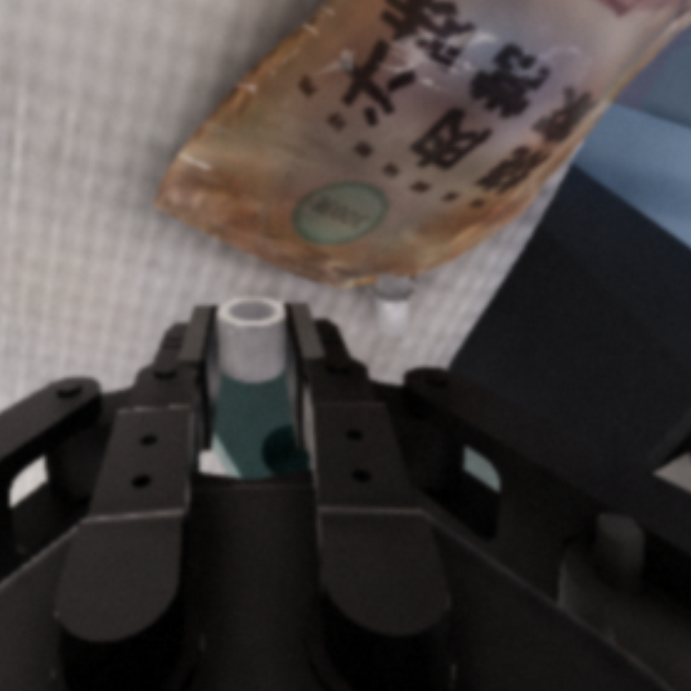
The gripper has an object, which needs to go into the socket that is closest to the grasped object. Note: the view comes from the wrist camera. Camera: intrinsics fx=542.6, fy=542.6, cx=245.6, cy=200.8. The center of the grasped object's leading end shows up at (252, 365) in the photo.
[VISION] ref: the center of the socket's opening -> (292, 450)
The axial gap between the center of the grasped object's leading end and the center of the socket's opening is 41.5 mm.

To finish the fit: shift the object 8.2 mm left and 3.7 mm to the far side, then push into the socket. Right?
No. That move goes the wrong way. Swing the object's tail end 8° left and 14° to the near side, pivoting on its leading end. Move the object 8.2 mm right and 3.7 mm to the far side. Then slide it straight in.
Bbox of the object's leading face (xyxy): [218, 349, 285, 383]
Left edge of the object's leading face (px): (218, 366)
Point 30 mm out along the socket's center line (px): (283, 381)
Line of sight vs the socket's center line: 38°
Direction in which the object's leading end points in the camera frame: [0.00, 0.98, 0.21]
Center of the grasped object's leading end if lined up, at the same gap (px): (279, 352)
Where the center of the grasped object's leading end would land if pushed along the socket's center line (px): (268, 464)
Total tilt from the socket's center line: 16°
